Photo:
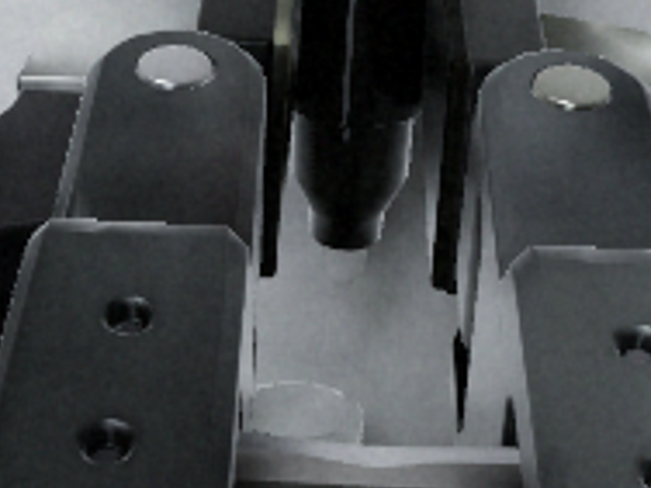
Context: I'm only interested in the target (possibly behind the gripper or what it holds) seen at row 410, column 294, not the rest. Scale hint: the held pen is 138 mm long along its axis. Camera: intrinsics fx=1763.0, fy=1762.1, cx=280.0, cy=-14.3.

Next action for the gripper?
Swing the held pen's back end 11.0° further from the camera, pivoting on its leading end. Shift the held pen 4.2 mm to the left. Then guide it straight in.
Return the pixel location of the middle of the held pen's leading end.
[341, 285]
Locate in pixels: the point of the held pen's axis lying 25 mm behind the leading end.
[356, 52]
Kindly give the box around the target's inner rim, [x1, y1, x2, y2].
[236, 384, 353, 437]
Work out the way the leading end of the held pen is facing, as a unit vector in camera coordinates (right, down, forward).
[-0.04, 0.92, 0.40]
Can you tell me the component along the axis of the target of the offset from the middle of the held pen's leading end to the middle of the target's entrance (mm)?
13.2 mm
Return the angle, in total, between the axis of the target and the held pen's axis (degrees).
11.1°
